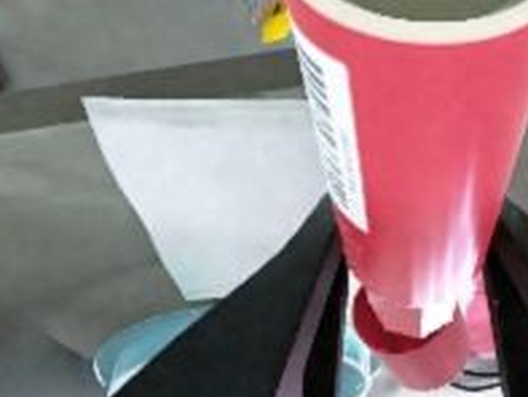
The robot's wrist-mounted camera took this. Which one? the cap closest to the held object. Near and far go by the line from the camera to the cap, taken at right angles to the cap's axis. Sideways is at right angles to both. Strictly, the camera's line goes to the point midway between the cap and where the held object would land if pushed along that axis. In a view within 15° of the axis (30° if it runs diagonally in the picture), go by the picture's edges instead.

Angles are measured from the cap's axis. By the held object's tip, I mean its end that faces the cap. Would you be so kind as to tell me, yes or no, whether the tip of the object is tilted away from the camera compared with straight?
Yes
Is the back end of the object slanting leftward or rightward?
It slants rightward.
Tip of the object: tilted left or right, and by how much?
Left by 10°
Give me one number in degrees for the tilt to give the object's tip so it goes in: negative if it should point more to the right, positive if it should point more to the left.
-10°
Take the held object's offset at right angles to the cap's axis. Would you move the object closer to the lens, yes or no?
No
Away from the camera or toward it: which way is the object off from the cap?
toward
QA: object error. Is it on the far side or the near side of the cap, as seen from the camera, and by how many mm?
Near side, 2.8 mm
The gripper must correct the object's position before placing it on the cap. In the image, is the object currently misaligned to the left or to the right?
To the right
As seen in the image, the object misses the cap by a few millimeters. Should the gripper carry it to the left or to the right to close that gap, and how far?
To the left, 4.8 mm
